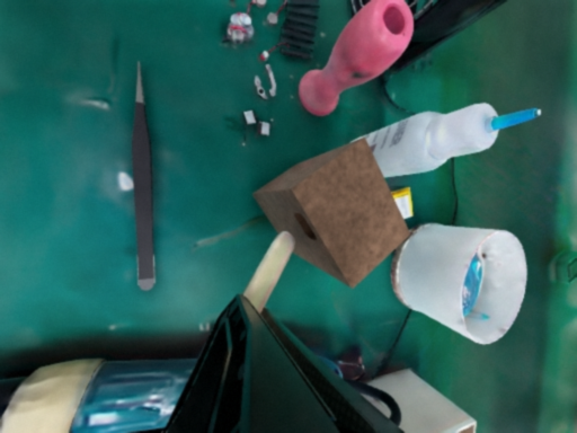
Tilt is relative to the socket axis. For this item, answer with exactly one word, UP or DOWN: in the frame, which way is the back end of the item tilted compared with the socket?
DOWN
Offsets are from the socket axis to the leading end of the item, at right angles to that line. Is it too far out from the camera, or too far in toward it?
Too far out from the camera, 3.7 mm.
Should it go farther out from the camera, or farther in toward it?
Farther in toward the camera, 3.7 mm.
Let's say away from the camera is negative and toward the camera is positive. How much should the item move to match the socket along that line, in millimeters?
+3.7 mm
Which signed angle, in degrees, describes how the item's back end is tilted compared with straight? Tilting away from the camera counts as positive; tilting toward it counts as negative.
-4.8°
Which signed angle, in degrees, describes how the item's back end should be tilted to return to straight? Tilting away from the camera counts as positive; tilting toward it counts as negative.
+4.8°
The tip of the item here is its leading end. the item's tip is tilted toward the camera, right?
no
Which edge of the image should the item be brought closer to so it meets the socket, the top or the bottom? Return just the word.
bottom
